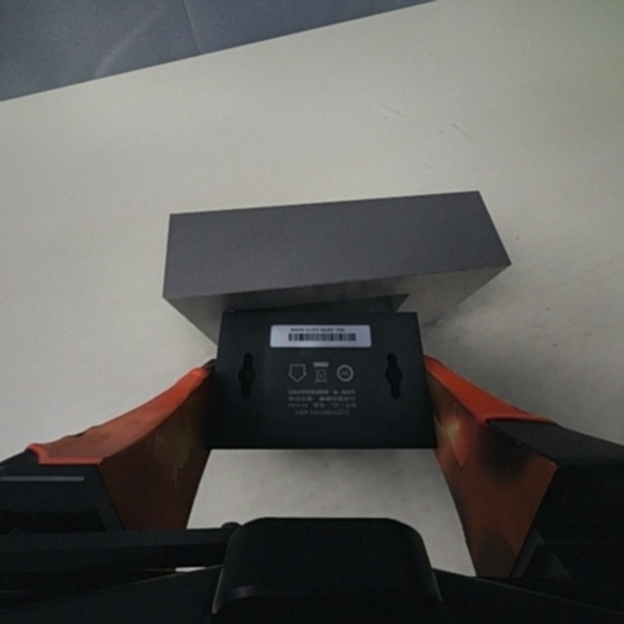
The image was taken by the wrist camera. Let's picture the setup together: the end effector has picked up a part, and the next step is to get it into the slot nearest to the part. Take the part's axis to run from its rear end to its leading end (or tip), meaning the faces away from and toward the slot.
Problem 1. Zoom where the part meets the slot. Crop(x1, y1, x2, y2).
crop(110, 200, 450, 540)
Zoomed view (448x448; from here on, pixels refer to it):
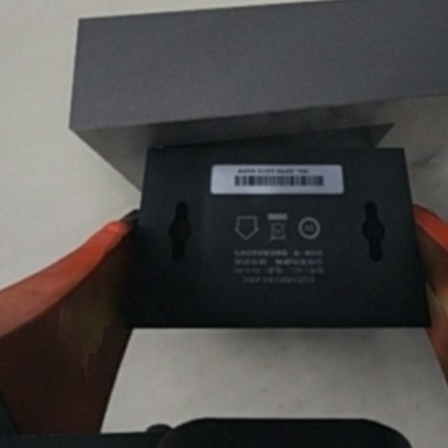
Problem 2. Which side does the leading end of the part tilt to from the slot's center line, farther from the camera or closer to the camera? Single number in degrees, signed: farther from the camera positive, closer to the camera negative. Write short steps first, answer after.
If it were straight, the part would be seen about 70° from end-on
It's seen about 70° from end-on
Its rear end leans 70 - 70 = 0°
=> 0
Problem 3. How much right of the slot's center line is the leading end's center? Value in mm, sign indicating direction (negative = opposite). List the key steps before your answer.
Leading end at (274, 159), slot at (272, 148)
Gap along the axis ≈ 5.0 mm
Pushed straight in, it lands at (273, 146)
Its miss has a component of 1.0 px right
Scale that way ≈ 2.81 px/mm
Offset = 1.0 / 2.81 = 0.4 mm
=> 0.4
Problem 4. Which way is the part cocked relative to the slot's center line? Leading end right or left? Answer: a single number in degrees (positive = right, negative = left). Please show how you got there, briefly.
Leading end at (274, 159)
50 mm back along its center line: (277, 317)
If it were straight, that would be at (296, 316)
The difference has a component of 19.5 px left
At about 3.36 px/mm, that's 19.5 / 3.36 = 5.8 mm
Its rear end leans asin(5.8 / 50) = 7° that way, so its leading end points right
=> 7
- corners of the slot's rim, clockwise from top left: (146, 147), (395, 123), (374, 149), (163, 171)
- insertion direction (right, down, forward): [-0.12, -0.92, 0.37]
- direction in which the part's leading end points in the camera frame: [0.00, -0.93, 0.38]
